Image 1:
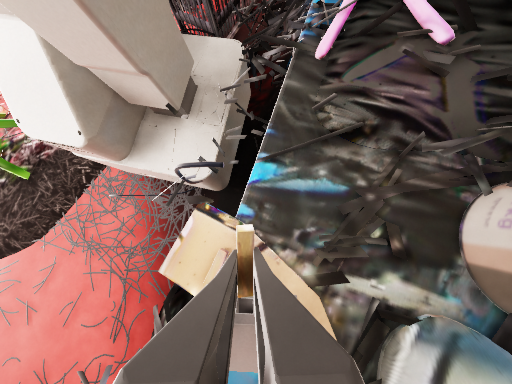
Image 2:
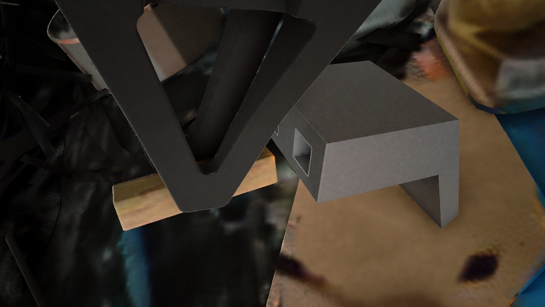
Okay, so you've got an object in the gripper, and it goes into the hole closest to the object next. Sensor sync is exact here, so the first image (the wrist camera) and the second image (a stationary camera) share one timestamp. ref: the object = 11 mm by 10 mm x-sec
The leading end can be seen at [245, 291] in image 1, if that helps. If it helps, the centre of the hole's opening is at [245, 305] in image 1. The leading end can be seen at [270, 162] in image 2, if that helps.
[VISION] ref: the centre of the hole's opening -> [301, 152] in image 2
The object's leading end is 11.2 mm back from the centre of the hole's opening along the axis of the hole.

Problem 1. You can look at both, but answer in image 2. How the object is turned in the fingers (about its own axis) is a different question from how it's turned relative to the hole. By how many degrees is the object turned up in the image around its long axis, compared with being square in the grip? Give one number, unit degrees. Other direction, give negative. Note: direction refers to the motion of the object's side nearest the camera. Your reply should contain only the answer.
+6
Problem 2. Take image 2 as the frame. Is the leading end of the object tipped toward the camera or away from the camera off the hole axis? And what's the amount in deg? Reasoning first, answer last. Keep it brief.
If it were straight, the object would be seen about 71° from end-on
It's seen about 74° from end-on
Its tail end leans 74 - 71 = 3° away from the camera, so its leading end points toward the camera
So: toward, 3 degrees
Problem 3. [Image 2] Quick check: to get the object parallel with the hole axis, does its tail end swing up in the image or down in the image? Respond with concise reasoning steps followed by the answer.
Leading end at [270, 162]
30 mm back along its center line: [179, 189]
If it were straight, that would be at [177, 179]
The difference has a component of 10.0 px down in the image
At about 3.31 px/mm, that's 10.0 / 3.31 = 3.0 mm
Its tail end leans asin(3.0 / 30) = 6° that way, so its leading end points up in the image
So: up
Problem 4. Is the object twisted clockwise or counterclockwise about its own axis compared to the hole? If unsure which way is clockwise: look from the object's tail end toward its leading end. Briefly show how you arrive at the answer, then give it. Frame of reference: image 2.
Across its leading end, its midline runs from [268, 148] to [272, 175]
Matched to the hole, that would run from [269, 149] to [271, 173]
So it's rolled about 10° counterclockwise
So: counterclockwise
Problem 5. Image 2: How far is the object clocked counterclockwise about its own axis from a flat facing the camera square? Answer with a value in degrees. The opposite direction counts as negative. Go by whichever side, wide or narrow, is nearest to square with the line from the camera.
-30
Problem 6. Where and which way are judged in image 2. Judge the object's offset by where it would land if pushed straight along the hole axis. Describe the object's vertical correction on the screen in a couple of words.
Move it up
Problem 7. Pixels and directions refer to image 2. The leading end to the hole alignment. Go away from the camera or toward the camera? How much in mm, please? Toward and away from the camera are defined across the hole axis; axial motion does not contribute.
toward, 0.8 mm
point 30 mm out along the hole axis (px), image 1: [245, 271]
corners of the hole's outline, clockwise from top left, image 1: [237, 297], [253, 298], [253, 313], [235, 312]
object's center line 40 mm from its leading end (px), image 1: [245, 239]
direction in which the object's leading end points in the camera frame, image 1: [-0.01, 0.98, 0.19]
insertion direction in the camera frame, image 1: [-0.03, 0.95, 0.30]
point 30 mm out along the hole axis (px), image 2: [213, 168]
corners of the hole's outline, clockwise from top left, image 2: [295, 129], [311, 148], [307, 175], [293, 155]
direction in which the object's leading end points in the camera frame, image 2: [0.92, -0.27, 0.28]
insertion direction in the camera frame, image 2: [0.93, -0.17, 0.33]
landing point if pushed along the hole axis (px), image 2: [301, 156]
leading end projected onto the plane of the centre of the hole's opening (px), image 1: [245, 303]
